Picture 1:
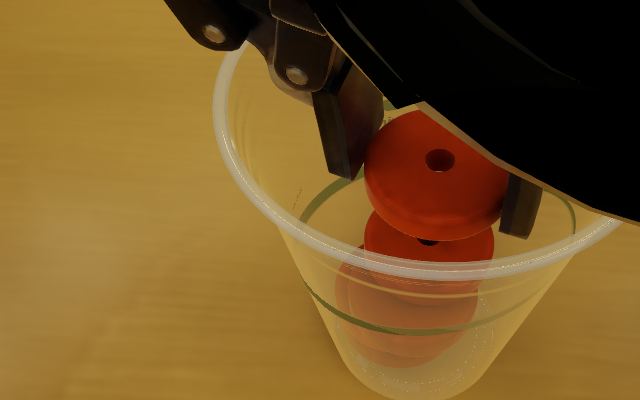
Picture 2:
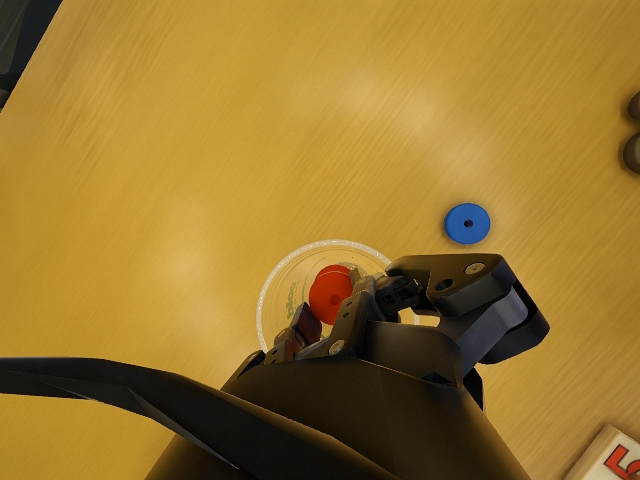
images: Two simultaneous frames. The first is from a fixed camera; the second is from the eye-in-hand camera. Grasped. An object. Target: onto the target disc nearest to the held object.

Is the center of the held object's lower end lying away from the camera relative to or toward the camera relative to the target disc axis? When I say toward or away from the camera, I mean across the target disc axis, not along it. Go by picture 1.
toward
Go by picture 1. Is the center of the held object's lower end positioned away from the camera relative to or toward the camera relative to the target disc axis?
toward
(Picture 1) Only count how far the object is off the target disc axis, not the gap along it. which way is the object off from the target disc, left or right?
right
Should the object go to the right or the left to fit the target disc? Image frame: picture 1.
It should go to the left.
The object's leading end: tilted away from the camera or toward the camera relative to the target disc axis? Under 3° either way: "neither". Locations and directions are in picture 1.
neither
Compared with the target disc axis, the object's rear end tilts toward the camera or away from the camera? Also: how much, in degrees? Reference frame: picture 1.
toward, 1°
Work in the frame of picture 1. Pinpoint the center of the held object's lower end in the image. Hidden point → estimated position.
(437, 182)
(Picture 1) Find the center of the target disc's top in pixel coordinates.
(429, 234)
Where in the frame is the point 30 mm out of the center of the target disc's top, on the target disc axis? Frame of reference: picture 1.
(436, 168)
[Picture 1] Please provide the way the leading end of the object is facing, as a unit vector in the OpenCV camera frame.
[0.06, 0.60, 0.80]
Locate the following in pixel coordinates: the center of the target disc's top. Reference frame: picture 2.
(335, 287)
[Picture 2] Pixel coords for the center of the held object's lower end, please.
(335, 296)
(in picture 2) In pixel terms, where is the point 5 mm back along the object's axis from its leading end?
(335, 298)
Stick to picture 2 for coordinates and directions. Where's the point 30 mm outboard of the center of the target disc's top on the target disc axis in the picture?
(331, 294)
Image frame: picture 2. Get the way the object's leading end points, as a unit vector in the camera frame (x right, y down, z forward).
[0.15, -0.01, 0.99]
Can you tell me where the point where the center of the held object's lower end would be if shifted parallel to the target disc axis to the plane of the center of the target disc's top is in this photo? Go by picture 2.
(338, 289)
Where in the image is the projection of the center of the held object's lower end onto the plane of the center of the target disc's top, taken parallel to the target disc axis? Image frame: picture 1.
(430, 244)
